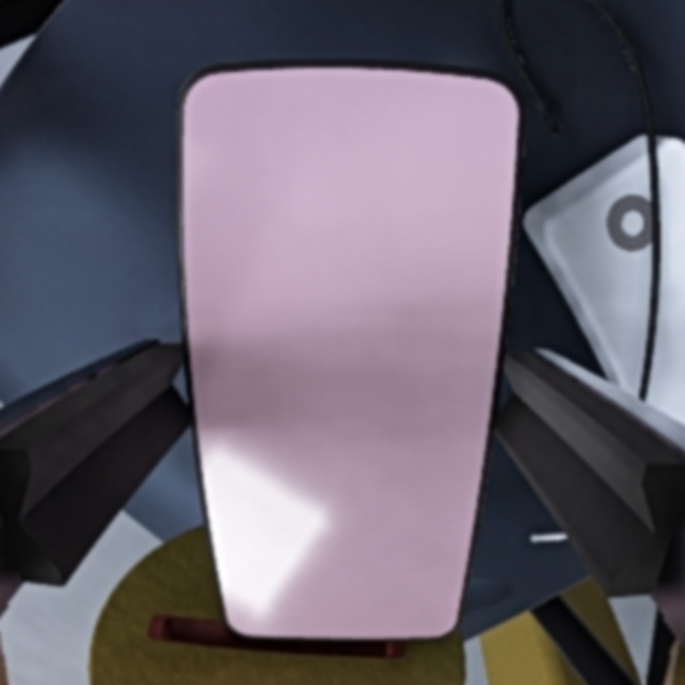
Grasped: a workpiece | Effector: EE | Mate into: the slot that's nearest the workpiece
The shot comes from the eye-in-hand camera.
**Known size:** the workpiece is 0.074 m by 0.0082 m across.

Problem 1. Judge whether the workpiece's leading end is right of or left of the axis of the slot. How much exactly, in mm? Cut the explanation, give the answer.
Right, 21.6 mm
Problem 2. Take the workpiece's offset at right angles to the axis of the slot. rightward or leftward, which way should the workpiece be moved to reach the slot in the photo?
leftward
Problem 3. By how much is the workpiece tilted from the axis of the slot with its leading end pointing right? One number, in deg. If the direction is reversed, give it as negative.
3
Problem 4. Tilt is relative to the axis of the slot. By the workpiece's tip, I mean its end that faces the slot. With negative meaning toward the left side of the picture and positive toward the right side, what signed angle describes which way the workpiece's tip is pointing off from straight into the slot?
+3°
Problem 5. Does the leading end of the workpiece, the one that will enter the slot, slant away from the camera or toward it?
toward
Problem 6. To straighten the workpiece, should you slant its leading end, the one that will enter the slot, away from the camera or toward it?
away
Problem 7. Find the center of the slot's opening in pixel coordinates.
x=274, y=638
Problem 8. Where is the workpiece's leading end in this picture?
x=341, y=634
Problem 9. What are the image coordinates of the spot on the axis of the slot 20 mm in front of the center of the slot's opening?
x=271, y=600
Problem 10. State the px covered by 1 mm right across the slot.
3.1
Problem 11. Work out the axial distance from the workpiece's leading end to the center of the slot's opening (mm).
4.2 mm
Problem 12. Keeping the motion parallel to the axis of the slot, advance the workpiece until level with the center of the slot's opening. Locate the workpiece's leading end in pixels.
x=341, y=642
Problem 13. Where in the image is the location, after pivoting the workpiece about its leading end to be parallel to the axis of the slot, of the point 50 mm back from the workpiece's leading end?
x=352, y=518
